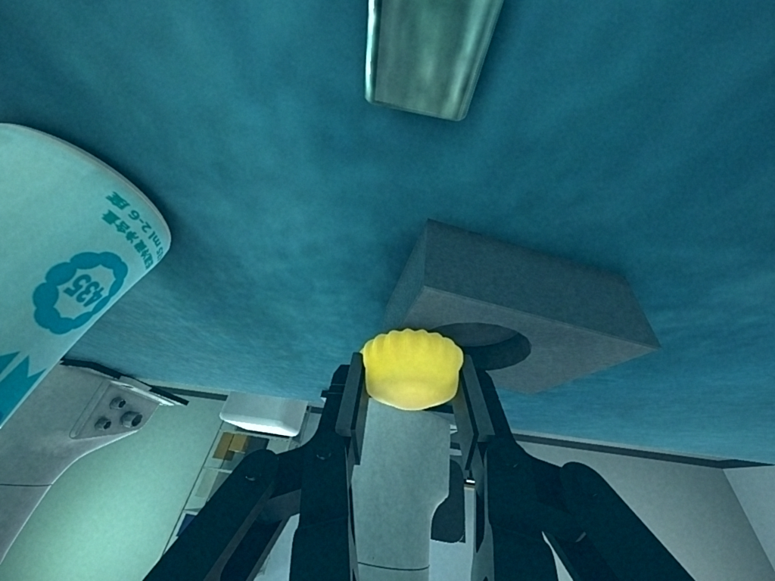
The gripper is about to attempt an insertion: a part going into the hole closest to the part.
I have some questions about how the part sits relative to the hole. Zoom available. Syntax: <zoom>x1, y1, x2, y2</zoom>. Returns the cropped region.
<zoom>260, 161, 680, 581</zoom>
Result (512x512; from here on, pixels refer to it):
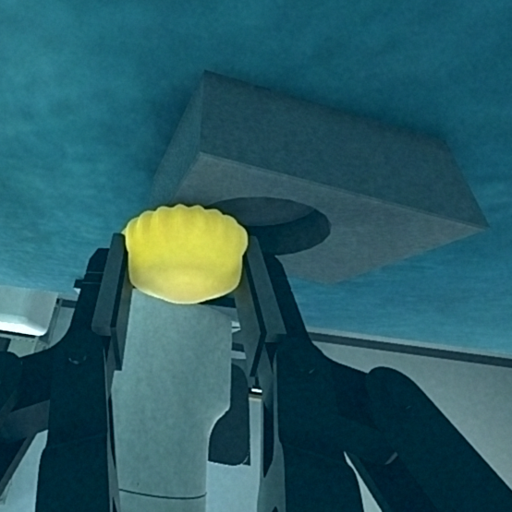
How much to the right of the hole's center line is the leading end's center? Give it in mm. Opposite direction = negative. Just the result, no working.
-26
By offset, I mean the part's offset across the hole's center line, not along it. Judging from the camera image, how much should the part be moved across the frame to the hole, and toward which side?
26 mm toward the right
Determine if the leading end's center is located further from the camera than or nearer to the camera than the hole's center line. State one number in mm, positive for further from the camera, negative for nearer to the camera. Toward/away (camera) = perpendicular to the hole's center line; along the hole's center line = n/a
2
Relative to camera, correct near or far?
Near
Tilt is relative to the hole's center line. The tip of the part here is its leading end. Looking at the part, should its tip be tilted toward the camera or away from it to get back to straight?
toward
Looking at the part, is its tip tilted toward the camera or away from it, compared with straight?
away
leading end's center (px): [183, 235]
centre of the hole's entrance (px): [255, 231]
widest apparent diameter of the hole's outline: 143 px
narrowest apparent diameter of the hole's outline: 60 px
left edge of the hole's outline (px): [187, 227]
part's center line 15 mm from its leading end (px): [183, 274]
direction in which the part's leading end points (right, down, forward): [0.05, -0.74, 0.67]
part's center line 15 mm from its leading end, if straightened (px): [179, 275]
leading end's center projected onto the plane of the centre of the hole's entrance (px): [183, 228]
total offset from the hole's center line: 26 mm
